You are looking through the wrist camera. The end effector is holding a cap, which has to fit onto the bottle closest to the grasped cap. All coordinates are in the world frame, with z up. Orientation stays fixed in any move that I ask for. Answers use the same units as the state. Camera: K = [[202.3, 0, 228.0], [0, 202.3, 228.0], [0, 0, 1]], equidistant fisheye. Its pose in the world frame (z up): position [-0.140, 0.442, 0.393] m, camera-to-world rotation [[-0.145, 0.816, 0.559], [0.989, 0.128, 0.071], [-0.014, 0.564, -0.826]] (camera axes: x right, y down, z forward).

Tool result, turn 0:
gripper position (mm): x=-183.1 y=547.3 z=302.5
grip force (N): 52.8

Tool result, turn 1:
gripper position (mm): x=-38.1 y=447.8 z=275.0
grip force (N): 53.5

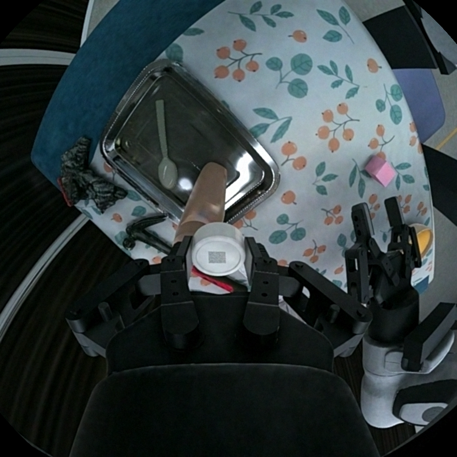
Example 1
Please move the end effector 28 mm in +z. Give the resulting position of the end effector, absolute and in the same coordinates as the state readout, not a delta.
x=-38.1 y=447.8 z=303.0
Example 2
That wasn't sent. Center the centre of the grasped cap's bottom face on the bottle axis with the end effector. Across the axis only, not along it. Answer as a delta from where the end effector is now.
x=14.0 y=-20.7 z=0.0
